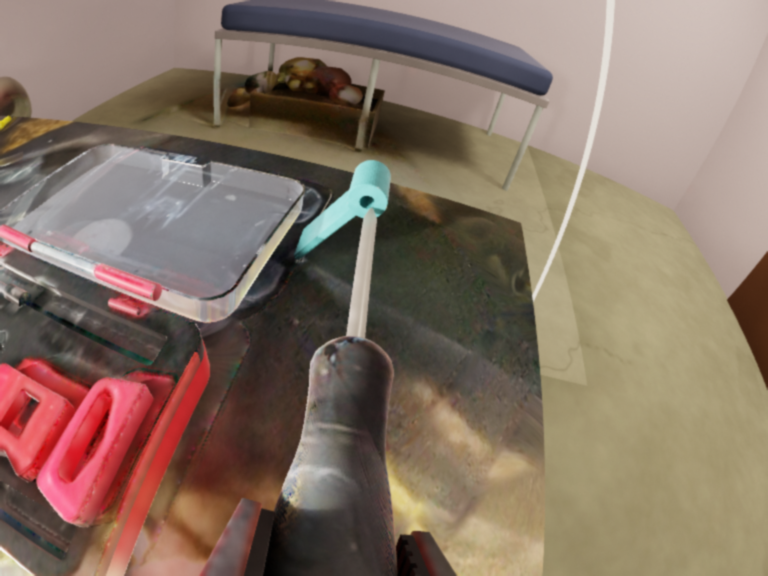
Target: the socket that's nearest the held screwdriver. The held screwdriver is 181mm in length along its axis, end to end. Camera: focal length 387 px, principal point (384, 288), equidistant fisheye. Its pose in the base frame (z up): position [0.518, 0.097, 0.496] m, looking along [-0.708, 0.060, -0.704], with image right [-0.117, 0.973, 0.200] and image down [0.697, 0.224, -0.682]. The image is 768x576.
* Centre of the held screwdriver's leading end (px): (371, 209)
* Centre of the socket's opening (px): (367, 202)
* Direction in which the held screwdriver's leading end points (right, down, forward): [0.06, -0.69, 0.73]
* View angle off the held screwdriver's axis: 32 degrees
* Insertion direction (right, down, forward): [0.07, -0.71, 0.70]
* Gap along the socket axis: 0.7 mm
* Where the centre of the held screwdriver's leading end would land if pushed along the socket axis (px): (371, 208)
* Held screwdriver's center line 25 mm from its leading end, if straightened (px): (365, 245)

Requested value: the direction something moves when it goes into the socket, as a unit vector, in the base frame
[-1.00, -0.05, 0.00]

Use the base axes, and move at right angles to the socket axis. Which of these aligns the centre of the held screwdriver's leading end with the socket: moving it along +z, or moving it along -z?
+z

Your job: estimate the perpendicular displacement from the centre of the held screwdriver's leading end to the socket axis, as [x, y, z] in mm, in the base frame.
[0.1, -2.5, 2.6]

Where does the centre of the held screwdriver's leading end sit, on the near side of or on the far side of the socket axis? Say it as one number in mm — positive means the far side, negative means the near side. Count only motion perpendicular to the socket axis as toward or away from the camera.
2.6

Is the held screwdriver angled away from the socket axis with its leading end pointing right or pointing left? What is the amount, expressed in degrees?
Left, 1 degree

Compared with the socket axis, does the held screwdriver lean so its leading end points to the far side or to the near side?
Far side
